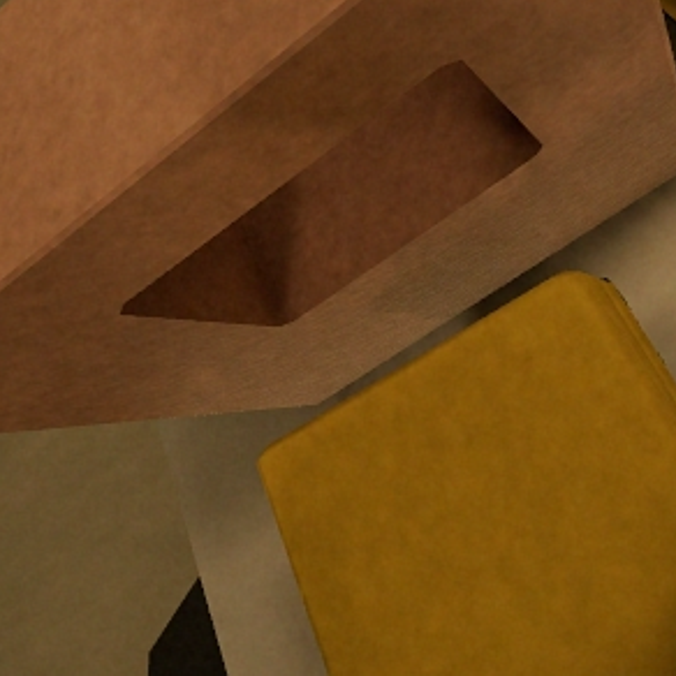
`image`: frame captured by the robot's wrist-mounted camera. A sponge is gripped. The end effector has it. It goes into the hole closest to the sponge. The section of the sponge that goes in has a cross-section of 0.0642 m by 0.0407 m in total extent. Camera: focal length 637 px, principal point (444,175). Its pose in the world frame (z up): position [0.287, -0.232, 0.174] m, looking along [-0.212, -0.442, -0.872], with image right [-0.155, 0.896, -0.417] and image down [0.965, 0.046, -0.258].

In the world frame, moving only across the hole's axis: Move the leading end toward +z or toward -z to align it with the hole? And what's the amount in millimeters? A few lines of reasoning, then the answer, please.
Move to the right ≈ -5.3 mm, along [-0.57, 0.72, -0.39]
Move away from the viewer ≈ -23.2 mm, along [0.24, -0.30, -0.92]
z: -5.3 × -0.39 + -23.2 × -0.92 = 23.4 mm
So: 23.4 mm +z
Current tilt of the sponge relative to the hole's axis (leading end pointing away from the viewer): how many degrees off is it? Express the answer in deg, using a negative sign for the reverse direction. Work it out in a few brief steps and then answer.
If it were straight, the sponge would be seen about 78° from end-on
It's seen about 82° from end-on
Its rear end leans 82 - 78 = 4° away from the viewer, so its leading end points toward the viewer
So: -4
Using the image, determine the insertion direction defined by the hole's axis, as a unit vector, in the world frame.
[-0.79, -0.62, 0.00]
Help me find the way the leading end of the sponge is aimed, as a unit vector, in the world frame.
[-0.80, -0.60, 0.06]
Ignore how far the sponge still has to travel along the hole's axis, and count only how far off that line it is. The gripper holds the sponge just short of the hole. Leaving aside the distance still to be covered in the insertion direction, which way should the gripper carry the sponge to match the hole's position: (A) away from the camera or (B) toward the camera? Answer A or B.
B
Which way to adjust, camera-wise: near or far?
Near.
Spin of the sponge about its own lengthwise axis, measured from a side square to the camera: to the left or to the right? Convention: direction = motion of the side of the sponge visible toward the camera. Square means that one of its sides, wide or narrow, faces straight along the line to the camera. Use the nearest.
Left
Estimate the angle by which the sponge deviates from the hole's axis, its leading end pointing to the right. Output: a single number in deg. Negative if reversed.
0
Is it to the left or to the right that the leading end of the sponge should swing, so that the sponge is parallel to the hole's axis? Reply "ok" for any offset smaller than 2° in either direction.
ok
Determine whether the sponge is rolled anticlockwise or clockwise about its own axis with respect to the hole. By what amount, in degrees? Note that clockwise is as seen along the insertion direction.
0°
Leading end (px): (446,357)
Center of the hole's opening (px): (350,222)
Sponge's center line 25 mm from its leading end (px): (511,491)
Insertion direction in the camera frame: [-0.43, -0.79, 0.44]
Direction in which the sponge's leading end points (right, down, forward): [-0.44, -0.81, 0.38]
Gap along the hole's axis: 22.1 mm
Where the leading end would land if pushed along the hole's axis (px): (398,256)
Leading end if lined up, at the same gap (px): (404,341)
